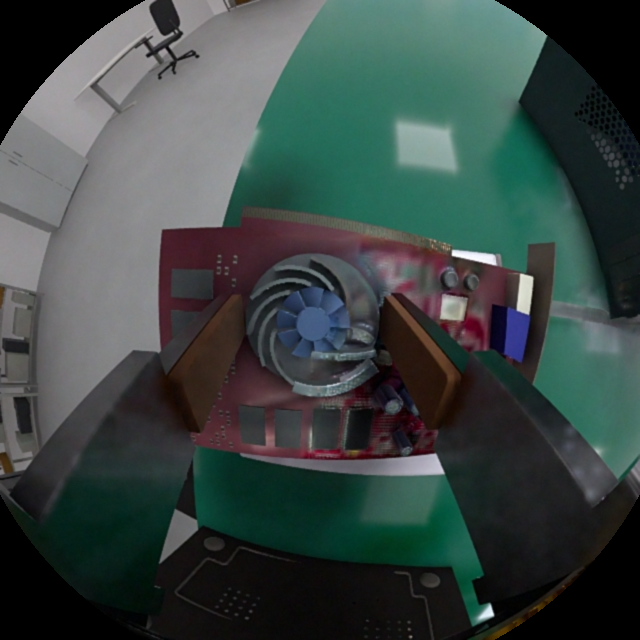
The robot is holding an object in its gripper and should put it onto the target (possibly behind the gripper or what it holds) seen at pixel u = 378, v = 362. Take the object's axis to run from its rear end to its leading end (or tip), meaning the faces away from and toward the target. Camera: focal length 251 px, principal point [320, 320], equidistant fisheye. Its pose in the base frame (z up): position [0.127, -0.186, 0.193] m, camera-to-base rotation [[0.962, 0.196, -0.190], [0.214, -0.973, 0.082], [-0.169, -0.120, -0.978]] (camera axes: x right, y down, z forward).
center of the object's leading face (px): [368, 356]
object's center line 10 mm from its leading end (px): [374, 365]
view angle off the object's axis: 23°
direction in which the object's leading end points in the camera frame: [-0.04, -0.18, 0.98]
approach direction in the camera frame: [0.17, 0.12, 0.98]
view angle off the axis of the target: 4°

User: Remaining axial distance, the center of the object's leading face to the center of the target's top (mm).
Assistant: Unclear from nearly end-on: roughly 41 to 57 mm. A side view would help.
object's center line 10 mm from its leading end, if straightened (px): [368, 357]

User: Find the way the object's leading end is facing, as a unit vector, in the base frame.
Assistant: [-0.26, 0.24, -0.93]

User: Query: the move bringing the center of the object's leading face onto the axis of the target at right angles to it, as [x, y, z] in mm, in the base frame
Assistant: [7.8, -3.2, 0.0]

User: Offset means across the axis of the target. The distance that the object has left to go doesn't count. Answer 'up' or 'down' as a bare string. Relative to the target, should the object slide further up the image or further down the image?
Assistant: down

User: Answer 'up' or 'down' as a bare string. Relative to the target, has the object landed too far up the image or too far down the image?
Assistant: up

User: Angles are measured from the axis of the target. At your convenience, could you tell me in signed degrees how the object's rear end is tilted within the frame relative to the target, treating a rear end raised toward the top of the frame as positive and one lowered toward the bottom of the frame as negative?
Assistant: -17°

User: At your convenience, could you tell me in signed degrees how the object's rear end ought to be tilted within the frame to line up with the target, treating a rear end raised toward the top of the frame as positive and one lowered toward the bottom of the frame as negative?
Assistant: +17°

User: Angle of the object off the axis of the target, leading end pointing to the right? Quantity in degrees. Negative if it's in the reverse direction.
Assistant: -12

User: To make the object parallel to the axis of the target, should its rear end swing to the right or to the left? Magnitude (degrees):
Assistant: left, 12°

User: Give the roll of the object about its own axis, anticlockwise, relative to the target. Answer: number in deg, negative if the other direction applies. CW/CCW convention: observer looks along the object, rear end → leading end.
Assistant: -1

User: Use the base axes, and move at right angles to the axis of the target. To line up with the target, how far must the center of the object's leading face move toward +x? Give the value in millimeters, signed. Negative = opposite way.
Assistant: 7.8

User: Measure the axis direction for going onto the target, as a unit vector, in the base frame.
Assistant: [0.00, 0.00, -1.00]
